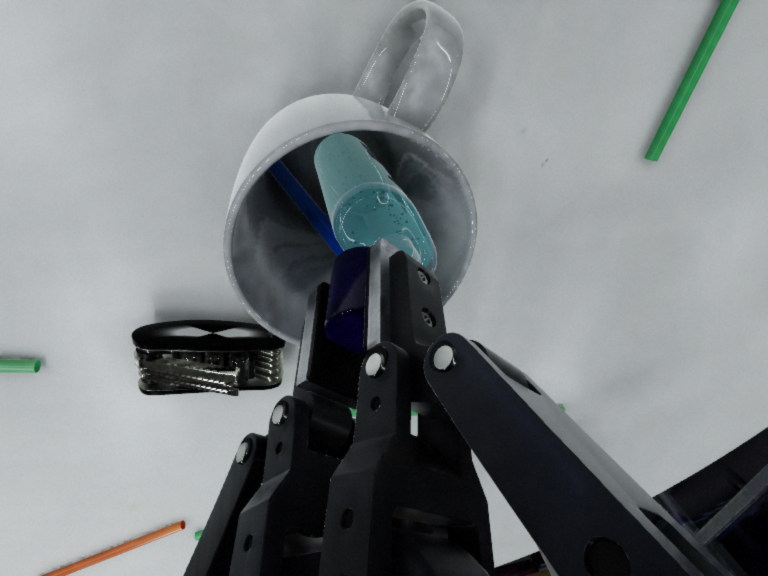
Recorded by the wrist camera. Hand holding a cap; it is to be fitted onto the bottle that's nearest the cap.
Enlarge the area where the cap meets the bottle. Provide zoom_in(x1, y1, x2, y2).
zoom_in(230, 160, 420, 350)
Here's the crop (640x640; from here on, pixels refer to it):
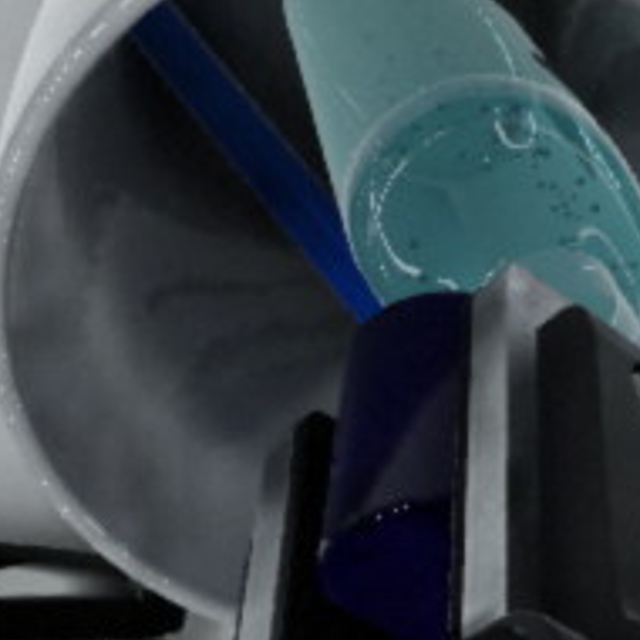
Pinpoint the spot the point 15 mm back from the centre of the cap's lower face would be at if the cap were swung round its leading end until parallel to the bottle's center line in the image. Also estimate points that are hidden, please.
(485, 455)
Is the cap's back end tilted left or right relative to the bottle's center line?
Left
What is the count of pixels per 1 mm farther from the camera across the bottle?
7.7
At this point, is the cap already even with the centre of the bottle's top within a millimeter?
No
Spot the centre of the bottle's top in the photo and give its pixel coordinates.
(548, 313)
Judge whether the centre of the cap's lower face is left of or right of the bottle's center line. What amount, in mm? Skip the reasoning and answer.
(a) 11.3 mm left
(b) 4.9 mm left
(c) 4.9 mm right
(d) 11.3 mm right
a
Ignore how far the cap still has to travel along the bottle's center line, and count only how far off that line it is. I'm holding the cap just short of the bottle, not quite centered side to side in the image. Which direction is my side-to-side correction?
Rightward.
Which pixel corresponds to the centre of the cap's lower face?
(455, 370)
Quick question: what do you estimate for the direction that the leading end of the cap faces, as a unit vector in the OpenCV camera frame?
[0.00, -0.75, 0.67]
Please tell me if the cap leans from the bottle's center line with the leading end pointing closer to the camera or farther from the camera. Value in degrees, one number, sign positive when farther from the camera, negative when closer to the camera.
-9
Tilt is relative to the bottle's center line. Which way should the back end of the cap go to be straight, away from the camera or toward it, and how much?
Toward the camera, 9 degrees.
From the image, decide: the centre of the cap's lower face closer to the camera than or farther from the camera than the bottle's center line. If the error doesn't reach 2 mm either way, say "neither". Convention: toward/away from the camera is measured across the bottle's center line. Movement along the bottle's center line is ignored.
Closer
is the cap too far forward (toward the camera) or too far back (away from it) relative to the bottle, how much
too far forward, 4.1 mm
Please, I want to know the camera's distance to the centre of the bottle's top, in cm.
14.7 cm
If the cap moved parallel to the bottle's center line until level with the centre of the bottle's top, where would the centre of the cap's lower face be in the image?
(439, 324)
